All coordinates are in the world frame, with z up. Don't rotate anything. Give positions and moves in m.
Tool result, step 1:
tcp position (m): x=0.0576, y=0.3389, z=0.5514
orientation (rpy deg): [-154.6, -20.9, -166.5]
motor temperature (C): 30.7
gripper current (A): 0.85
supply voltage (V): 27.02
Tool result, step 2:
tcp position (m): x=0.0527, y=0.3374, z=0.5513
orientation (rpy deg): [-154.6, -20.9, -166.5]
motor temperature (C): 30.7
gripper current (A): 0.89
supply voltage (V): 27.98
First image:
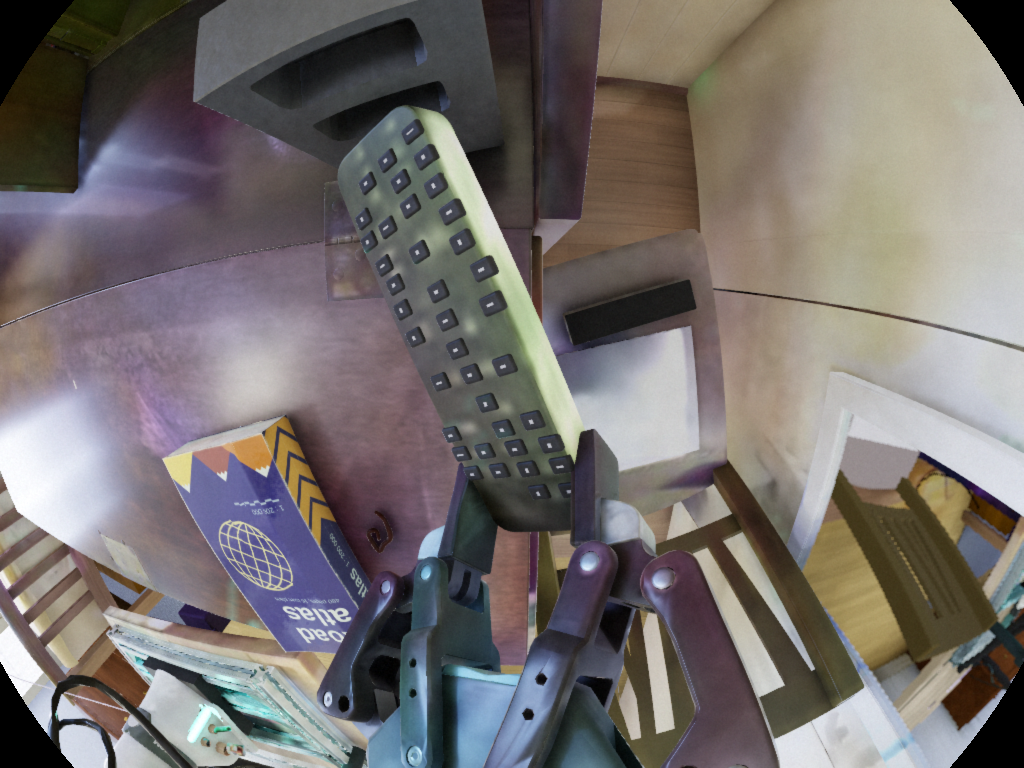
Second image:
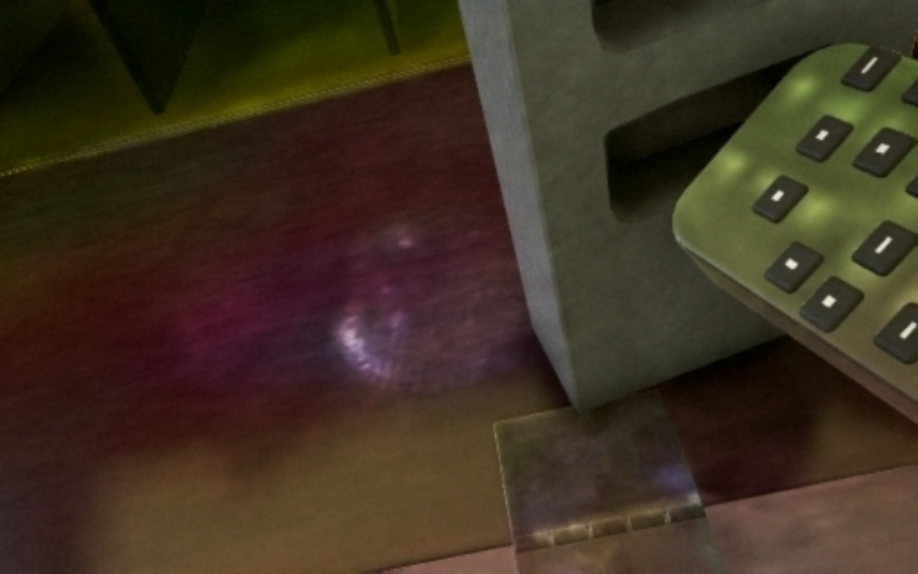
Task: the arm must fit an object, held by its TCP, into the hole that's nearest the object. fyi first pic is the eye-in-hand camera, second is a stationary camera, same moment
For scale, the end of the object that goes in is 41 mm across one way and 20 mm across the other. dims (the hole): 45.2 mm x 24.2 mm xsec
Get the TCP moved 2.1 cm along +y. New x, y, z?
x=0.0527, y=0.3584, z=0.5513
